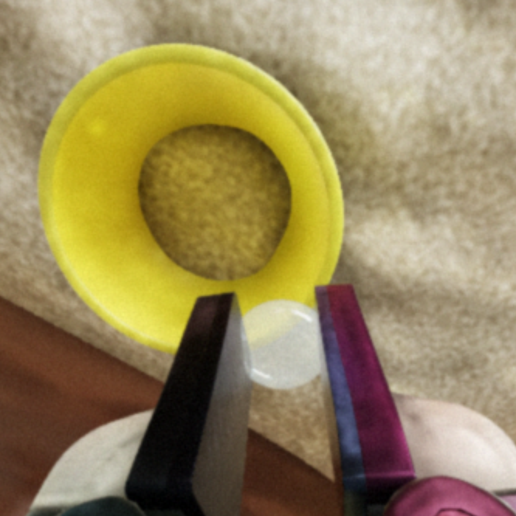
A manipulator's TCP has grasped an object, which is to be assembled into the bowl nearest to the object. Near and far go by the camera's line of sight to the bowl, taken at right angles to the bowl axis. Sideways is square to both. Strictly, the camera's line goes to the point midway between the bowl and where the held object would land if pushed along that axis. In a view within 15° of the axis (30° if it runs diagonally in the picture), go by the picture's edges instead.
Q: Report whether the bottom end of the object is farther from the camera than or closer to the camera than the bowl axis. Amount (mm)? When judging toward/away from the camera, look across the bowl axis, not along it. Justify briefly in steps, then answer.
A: Leading end at (281, 337), bowl at (190, 229)
Gap along the axis ≈ 5.2 mm
Pushed straight in, it lands at (281, 325)
Its miss has a component of 55.8 px farther from the camera
Scale that way ≈ 4.53 px/mm
Offset = 55.8 / 4.53 = 12.3 mm
Final answer: Farther, 12.3 mm
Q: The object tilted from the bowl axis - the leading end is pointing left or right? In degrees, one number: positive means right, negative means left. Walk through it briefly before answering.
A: Leading end at (281, 337)
10 mm back along its center line: (281, 364)
If it were straight, that would be at (280, 364)
The difference has a component of 0.8 px right
At about 5.51 px/mm, that's 0.8 / 5.51 = 0.1 mm
Its back end leans asin(0.1 / 10) = 1° that way, so its leading end points left
Final answer: -1
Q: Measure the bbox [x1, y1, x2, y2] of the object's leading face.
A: [237, 297, 325, 373]
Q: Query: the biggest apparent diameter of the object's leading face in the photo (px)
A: 89 px
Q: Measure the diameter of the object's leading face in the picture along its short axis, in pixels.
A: 76 px
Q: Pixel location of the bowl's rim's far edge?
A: (156, 341)
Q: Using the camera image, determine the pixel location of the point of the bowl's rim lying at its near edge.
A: (237, 75)
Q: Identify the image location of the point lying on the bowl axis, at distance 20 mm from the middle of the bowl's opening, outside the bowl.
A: (155, 258)
